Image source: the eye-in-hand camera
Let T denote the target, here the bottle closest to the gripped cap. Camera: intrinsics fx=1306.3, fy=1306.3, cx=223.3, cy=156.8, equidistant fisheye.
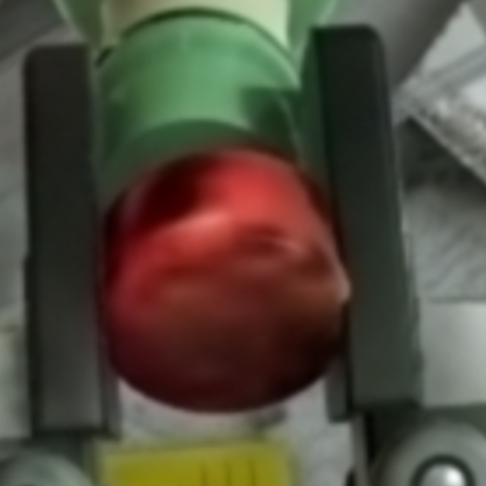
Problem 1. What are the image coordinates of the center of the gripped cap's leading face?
(218, 242)

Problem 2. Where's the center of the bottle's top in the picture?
(196, 215)

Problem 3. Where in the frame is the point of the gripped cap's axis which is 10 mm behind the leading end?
(223, 313)

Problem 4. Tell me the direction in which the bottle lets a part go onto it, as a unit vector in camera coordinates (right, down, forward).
[-0.03, -0.46, 0.89]

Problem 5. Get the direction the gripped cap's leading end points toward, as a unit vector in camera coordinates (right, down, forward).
[-0.04, -0.61, 0.79]

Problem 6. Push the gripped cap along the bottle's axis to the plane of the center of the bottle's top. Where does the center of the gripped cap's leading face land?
(217, 228)

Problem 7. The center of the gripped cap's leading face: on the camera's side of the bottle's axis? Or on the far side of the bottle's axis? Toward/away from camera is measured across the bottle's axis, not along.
far side

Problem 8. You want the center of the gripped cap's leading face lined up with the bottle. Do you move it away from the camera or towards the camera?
towards

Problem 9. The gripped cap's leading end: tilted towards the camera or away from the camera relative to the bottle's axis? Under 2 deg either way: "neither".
towards
